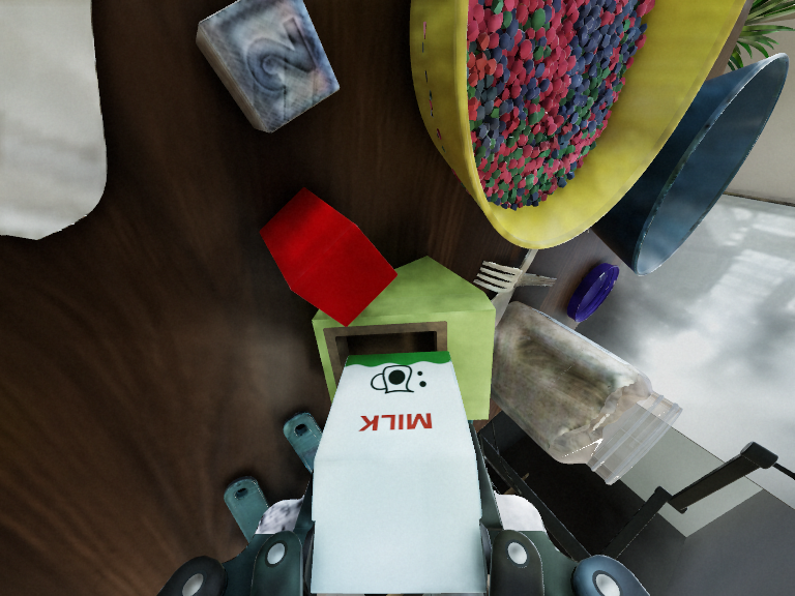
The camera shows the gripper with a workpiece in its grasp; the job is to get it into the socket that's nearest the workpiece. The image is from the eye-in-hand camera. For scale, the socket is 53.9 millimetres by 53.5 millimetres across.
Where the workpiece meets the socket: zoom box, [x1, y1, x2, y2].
[250, 176, 670, 596]
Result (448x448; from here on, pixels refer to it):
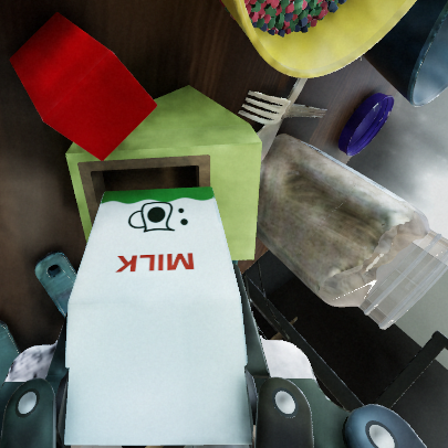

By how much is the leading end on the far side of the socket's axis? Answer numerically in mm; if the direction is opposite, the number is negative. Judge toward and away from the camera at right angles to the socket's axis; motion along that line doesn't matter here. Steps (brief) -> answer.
Leading end at (161, 229), socket at (149, 212)
Gap along the axis ≈ 9.9 mm
Pushed straight in, it lands at (161, 216)
Its miss has a component of 3.2 px further from the camera
Scale that way ≈ 1.51 px/mm
Offset = 3.2 / 1.51 = 2.1 mm
Final answer: 2.1

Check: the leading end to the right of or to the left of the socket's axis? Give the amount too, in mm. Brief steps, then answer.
Leading end at (161, 229), socket at (149, 212)
Gap along the axis ≈ 9.9 mm
Pushed straight in, it lands at (161, 216)
Its miss has a component of 13.0 px to the right
Scale that way ≈ 1.9 px/mm
Offset = 13.0 / 1.9 = 6.8 mm
Final answer: Right, 6.8 mm

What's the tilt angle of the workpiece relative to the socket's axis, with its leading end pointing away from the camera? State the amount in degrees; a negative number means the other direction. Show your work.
If it were straight, the workpiece would be seen about 43° from end-on
It's seen about 44° from end-on
Its back end leans 44 - 43 = 1° further from the camera, so its leading end points nearer to the camera
Final answer: -1
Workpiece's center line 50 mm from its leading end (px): (159, 337)
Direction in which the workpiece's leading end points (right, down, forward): [0.03, -0.43, 0.90]
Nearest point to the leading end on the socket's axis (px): (147, 225)
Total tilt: 1°
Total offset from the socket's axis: 7.2 mm
